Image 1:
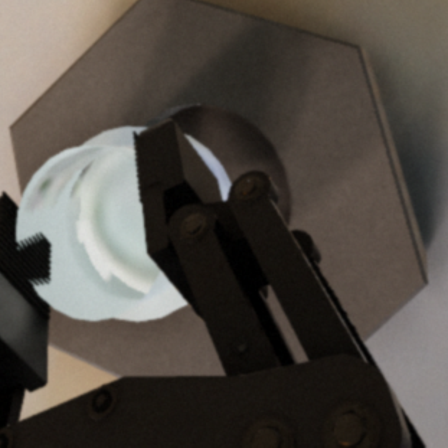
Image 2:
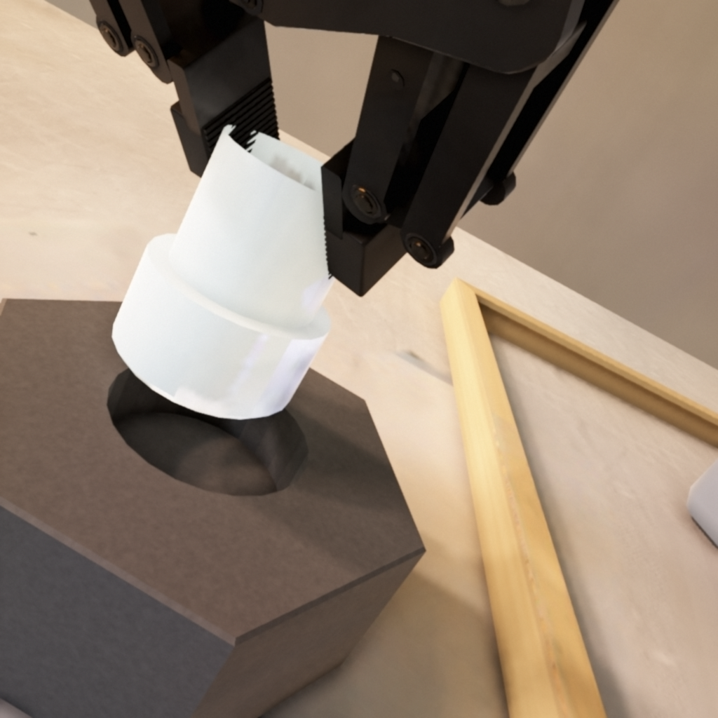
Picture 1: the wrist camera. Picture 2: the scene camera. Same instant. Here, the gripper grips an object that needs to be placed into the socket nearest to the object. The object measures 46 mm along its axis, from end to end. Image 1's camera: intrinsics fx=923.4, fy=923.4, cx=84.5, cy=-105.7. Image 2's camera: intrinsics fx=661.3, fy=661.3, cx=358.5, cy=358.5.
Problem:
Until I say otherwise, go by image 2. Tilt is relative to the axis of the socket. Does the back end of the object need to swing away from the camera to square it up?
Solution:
No
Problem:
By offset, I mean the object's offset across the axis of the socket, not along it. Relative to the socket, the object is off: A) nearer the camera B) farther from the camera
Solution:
B
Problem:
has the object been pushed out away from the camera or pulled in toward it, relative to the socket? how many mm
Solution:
pushed out away from the camera, 4 mm
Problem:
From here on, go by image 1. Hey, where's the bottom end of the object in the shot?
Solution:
(159, 215)
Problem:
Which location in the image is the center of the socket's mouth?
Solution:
(199, 198)
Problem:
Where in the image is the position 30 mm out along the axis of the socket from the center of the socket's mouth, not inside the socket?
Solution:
(167, 213)
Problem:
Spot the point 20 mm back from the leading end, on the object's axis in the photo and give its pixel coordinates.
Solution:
(132, 222)
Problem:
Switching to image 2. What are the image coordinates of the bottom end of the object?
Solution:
(203, 366)
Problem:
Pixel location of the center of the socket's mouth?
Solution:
(214, 421)
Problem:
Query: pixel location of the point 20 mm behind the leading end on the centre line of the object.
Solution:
(242, 284)
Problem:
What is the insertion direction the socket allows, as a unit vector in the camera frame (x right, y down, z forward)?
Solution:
[-0.46, 0.79, 0.41]
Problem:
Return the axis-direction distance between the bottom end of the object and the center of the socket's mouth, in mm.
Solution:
8
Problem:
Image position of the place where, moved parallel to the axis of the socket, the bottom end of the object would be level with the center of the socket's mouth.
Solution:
(189, 397)
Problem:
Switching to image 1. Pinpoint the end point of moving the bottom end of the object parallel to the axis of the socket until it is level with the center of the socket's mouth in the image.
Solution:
(168, 211)
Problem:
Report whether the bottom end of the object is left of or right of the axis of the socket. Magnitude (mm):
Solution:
8 mm left
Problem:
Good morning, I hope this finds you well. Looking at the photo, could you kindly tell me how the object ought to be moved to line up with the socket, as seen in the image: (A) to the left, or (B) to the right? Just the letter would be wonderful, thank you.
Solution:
B
